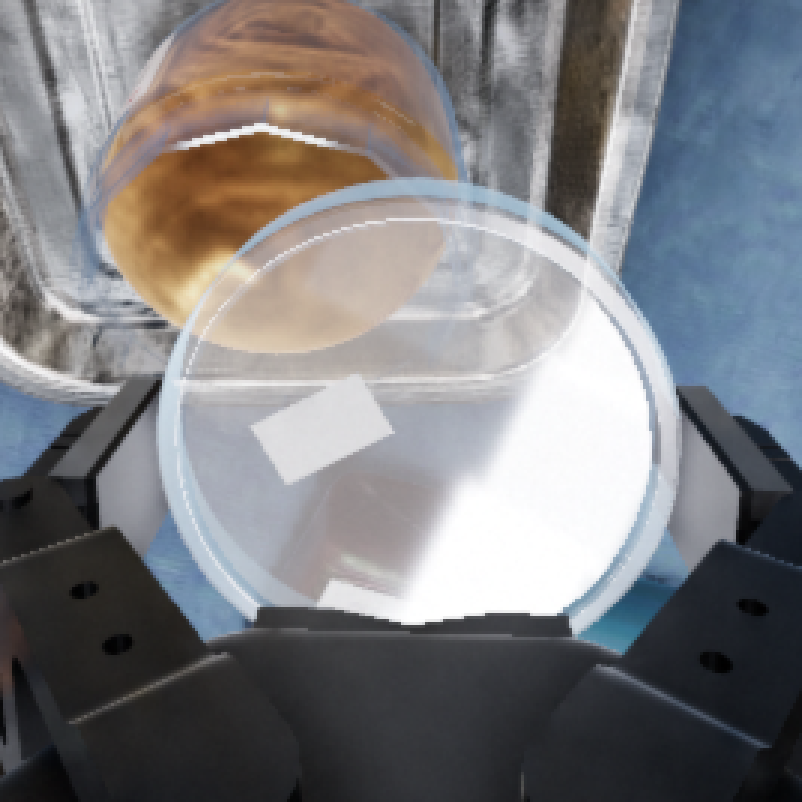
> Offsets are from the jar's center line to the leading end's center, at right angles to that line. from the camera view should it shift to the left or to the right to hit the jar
to the left
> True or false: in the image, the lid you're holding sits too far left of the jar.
False
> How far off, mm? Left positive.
-27.1 mm
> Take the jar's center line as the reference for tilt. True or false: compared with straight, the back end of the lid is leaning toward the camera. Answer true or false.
true
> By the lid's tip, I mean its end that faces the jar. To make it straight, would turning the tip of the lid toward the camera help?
Yes
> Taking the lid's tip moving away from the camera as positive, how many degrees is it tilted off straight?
21°
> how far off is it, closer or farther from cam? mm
farther, 3.3 mm
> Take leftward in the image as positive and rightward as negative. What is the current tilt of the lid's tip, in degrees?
-5°
